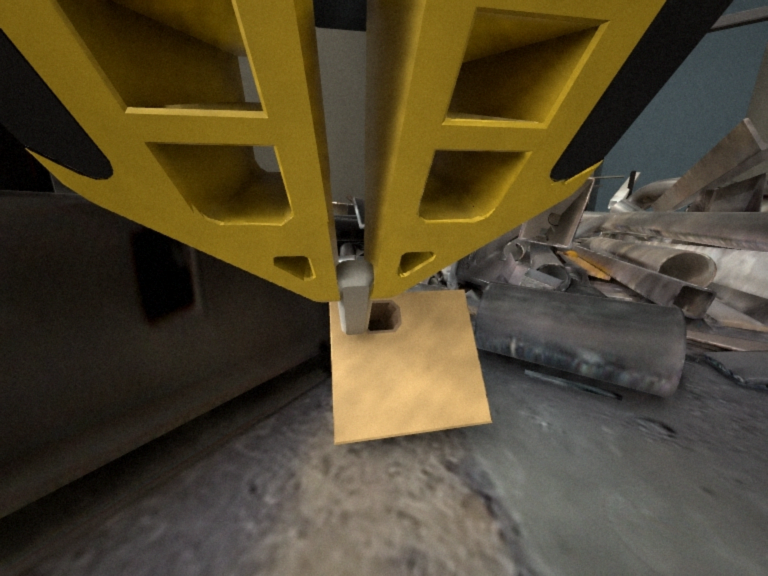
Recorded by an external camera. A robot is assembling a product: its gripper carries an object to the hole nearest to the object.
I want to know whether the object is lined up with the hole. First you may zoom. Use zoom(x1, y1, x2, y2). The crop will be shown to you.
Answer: zoom(280, 260, 410, 390)
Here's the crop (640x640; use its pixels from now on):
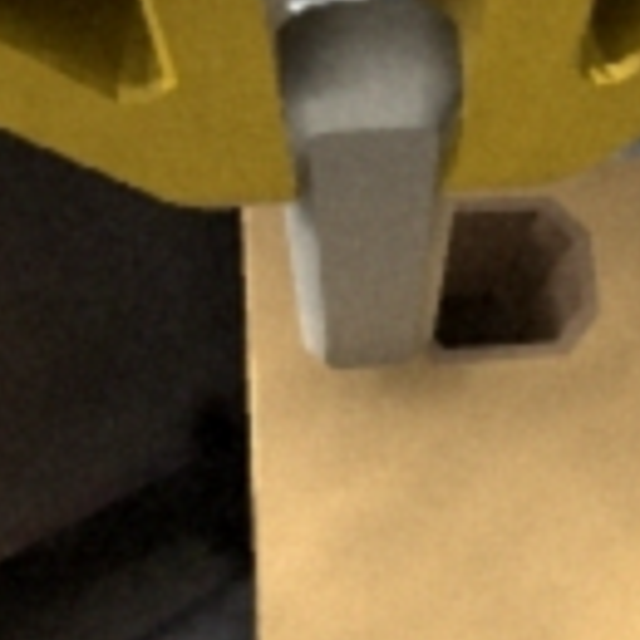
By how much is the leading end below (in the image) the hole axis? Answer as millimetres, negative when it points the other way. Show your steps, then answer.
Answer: Leading end at [366, 329], hole at [494, 277]
Gap along the axis ≈ 0.5 mm
Pushed straight in, it lands at [366, 330]
Its miss has a component of 58.2 px toward the bottom of the picture
Scale that way ≈ 16.5 px/mm
Offset = 58.2 / 16.5 = 3.5 mm
Answer: 3.5
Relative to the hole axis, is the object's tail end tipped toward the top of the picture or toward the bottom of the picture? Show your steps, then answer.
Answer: Leading end at [366, 329]
30 mm back along its center line: [369, 107]
If it were straight, that would be at [414, 154]
The difference has a component of 45.0 px toward the top of the picture
At about 24.6 px/mm, that's 45.0 / 24.6 = 1.8 mm
Its tail end leans asin(1.8 / 30) = 3° that way, so its leading end points toward the bottom of the picture
Answer: Up
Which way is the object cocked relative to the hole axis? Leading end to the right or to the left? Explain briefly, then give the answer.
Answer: Leading end at [366, 329]
30 mm back along its center line: [369, 107]
If it were straight, that would be at [414, 154]
The difference has a component of 47.0 px to the left
At about 26.4 px/mm, that's 47.0 / 26.4 = 1.8 mm
Its tail end leans asin(1.8 / 30) = 3° that way, so its leading end points to the right
Answer: Right
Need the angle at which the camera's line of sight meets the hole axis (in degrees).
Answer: 17 degrees
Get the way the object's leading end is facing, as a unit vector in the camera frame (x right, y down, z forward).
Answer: [-0.10, 0.41, 0.91]
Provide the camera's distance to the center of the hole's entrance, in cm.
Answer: 8.2 cm
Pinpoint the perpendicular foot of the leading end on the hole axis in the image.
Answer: [495, 275]
